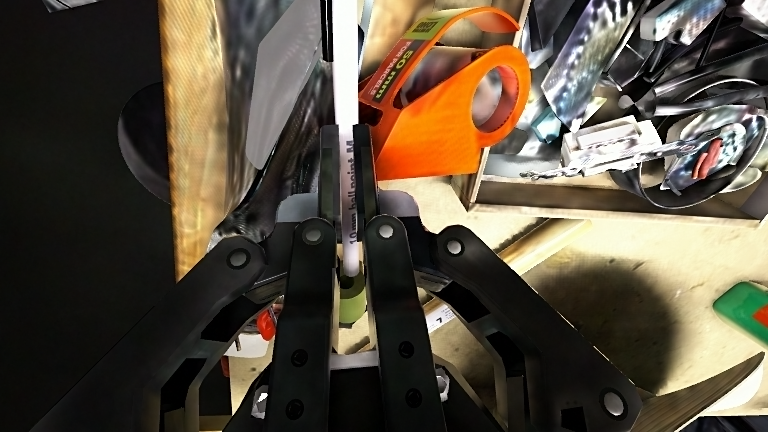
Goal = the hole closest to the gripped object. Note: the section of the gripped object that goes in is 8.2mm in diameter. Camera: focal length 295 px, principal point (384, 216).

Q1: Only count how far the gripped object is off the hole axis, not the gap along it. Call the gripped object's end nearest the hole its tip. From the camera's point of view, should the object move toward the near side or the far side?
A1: Toward the far side.

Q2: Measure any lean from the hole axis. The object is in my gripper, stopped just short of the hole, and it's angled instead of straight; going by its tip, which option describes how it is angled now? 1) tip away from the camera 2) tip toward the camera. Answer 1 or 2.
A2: 2

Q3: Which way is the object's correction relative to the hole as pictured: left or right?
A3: Left

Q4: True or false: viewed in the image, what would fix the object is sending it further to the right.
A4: False

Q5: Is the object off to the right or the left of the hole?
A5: It's off to the right.
